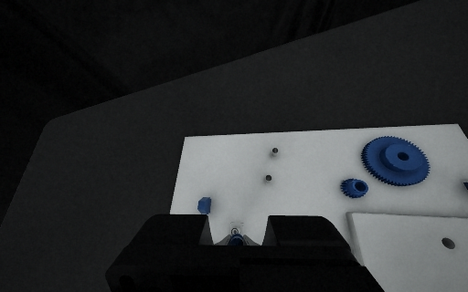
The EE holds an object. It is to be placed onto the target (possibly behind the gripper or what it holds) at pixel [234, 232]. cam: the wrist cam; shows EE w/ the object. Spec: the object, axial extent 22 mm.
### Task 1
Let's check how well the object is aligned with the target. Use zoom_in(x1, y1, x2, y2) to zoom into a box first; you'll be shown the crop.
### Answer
zoom_in(180, 192, 280, 292)
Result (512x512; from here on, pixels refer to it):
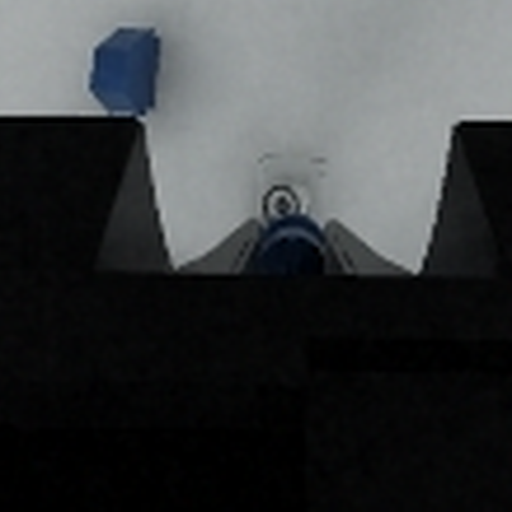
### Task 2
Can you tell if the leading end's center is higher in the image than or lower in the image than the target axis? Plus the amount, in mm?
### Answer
5.2 mm lower
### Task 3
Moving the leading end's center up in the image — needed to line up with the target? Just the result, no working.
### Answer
Yes
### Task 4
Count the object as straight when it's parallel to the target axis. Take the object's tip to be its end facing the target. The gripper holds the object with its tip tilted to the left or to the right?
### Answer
The tip is tilted to the left.
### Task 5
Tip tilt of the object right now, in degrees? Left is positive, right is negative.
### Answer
+10°
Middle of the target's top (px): [280, 206]
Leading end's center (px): [293, 252]
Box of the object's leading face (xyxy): [257, 211, 329, 293]
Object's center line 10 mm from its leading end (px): [292, 268]
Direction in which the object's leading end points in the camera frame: [0.03, 0.31, 0.95]
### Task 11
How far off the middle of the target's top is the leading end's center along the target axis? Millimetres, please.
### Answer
Unclear from nearly end-on: about 18 to 39 mm. A look from the side would help.
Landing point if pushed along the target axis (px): [309, 233]
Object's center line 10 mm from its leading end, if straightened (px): [283, 262]
